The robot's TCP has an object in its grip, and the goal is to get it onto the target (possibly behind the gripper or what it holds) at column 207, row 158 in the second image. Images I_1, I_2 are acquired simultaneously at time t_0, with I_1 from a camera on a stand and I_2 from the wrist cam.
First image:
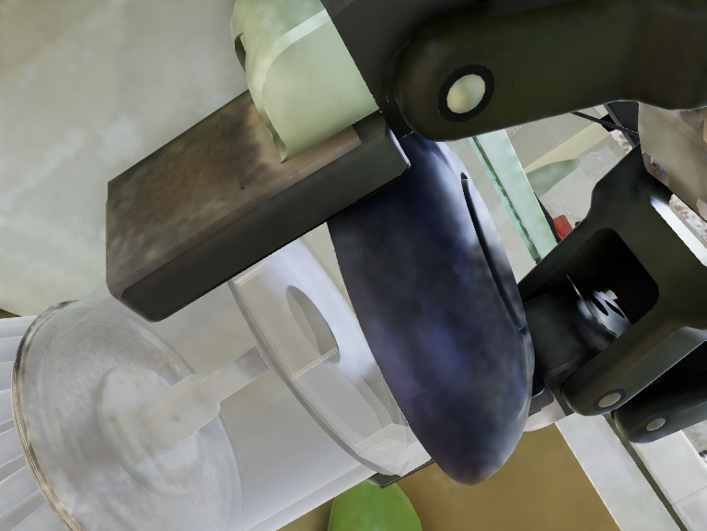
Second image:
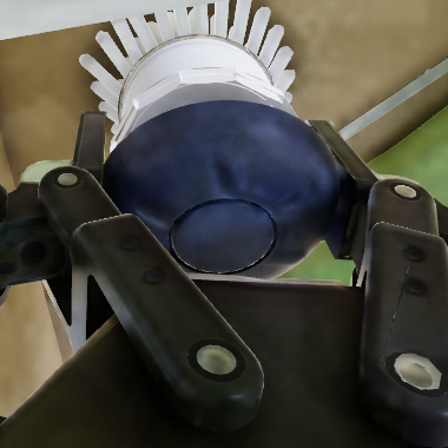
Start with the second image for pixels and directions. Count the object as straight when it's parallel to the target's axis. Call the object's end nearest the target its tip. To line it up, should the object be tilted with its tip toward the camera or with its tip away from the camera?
Tilt it 14° with its tip away from the camera.
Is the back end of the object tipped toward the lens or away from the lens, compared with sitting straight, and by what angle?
Away from the lens, 14°
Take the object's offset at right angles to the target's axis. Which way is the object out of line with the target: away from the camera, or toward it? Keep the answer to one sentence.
It is out of line away from the camera.
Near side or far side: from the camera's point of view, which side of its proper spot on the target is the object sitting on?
Far side
